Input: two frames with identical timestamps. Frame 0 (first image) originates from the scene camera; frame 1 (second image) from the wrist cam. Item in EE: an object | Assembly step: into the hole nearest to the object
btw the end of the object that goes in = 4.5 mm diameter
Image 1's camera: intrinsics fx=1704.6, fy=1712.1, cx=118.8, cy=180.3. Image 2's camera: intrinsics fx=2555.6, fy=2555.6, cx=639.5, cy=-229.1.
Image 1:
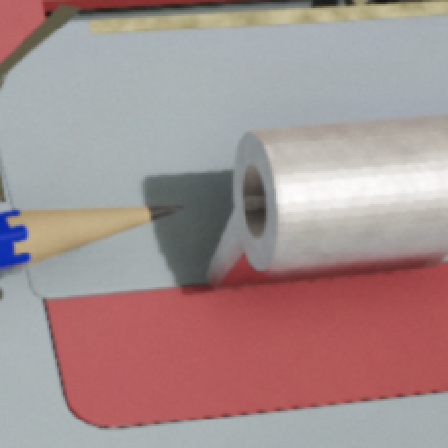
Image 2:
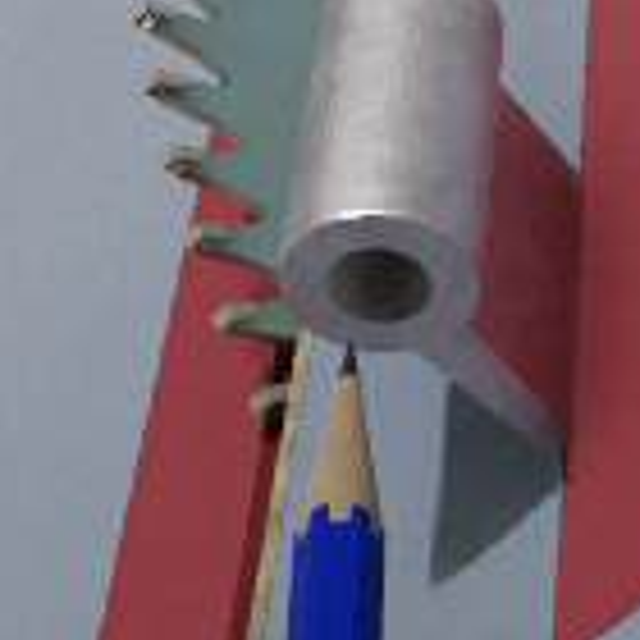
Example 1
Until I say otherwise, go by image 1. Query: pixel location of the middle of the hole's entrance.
(254,201)

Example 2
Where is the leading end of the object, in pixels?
(183,207)

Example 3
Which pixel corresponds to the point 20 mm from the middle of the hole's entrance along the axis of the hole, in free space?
(92,216)

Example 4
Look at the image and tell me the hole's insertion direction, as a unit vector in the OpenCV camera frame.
[0.97, -0.08, 0.23]

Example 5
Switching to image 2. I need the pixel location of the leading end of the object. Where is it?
(350,342)

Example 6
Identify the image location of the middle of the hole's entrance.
(379,285)

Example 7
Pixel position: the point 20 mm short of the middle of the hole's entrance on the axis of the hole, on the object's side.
(354,479)

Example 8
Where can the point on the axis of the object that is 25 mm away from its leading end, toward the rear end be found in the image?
(336,589)

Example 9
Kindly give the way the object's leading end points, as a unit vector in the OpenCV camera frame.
[-0.06, -0.51, 0.86]

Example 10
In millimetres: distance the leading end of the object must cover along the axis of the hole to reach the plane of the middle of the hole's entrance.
10 mm

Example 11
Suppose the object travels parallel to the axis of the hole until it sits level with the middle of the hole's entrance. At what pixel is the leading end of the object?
(363,248)

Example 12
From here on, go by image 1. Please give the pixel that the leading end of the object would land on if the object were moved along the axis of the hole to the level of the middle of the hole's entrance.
(266,200)

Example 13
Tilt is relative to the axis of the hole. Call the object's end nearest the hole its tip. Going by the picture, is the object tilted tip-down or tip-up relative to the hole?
tip-up

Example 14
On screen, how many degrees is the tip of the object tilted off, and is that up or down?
5°, up

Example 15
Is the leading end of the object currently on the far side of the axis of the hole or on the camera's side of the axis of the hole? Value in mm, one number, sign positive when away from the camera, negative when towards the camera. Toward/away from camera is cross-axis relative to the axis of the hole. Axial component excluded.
-5

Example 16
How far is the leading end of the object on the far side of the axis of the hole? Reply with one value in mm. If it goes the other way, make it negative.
-5

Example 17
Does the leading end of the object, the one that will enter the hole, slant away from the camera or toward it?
away
